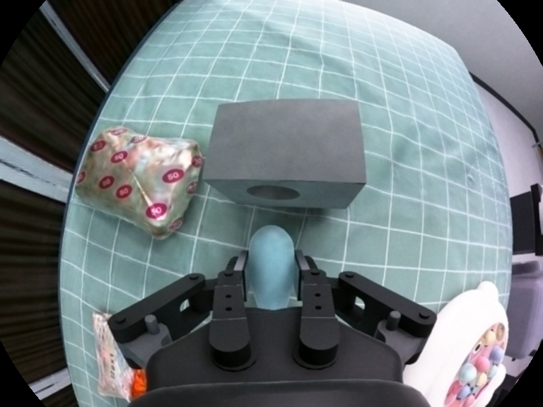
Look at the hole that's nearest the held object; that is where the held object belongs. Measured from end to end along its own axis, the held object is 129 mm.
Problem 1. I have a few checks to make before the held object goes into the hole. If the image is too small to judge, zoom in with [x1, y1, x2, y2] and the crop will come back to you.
[170, 140, 350, 320]
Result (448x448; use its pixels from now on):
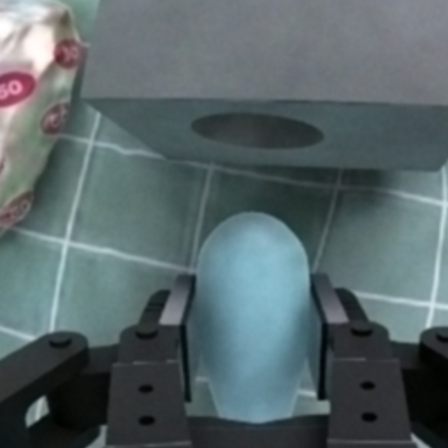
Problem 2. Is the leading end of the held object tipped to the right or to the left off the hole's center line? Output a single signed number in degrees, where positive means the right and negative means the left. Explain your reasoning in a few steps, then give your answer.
Leading end at [251, 212]
50 mm back along its center line: [255, 388]
If it were straight, that would be at [236, 389]
The difference has a component of 18.9 px to the right
At about 3.61 px/mm, that's 18.9 / 3.61 = 5.2 mm
Its tail end leans asin(5.2 / 50) = 6° that way, so its leading end points to the left
Answer: -6
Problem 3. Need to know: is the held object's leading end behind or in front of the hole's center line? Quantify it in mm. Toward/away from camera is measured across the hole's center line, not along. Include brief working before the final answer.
Leading end at [251, 212], hole at [257, 133]
Gap along the axis ≈ 21.5 mm
Pushed straight in, it lands at [257, 137]
Its miss has a component of 4.8 px away from the viewer
Scale that way ≈ 0.92 px/mm
Offset = 4.8 / 0.92 = 5.2 mm
Answer: behind, 5.2 mm
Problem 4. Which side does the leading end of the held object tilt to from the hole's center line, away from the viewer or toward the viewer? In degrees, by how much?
toward, 3 degrees
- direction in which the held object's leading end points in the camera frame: [-0.02, -0.99, 0.17]
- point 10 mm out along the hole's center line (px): [254, 168]
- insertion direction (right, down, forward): [0.08, -0.97, 0.22]
